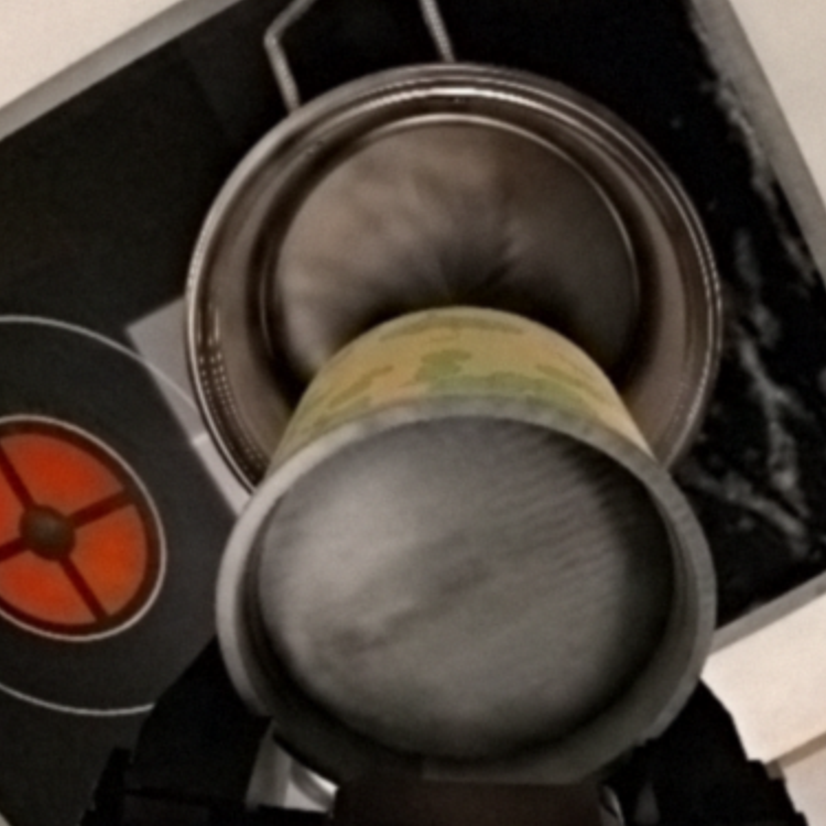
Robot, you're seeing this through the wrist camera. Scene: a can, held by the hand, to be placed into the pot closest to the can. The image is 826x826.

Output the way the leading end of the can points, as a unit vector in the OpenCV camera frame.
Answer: [-0.01, -0.09, 1.00]

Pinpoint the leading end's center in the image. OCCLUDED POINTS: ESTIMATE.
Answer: [460, 478]

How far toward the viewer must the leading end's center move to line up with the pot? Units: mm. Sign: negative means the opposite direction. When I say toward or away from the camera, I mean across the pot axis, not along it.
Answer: 25.3

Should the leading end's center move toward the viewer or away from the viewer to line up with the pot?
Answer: toward

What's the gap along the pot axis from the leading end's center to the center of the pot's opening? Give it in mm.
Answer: Unclear from nearly end-on: roughly 0 to 19 mm. A side view would settle it.

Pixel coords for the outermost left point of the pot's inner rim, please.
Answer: [199, 342]

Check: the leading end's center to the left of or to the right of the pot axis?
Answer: right

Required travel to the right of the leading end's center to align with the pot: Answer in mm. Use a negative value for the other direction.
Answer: -0.9

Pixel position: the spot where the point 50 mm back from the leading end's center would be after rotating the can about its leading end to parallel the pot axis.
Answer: [463, 617]

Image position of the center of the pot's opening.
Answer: [453, 342]

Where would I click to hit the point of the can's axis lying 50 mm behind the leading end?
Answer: [466, 614]

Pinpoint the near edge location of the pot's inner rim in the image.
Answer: [449, 80]

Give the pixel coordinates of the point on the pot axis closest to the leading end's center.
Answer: [453, 346]
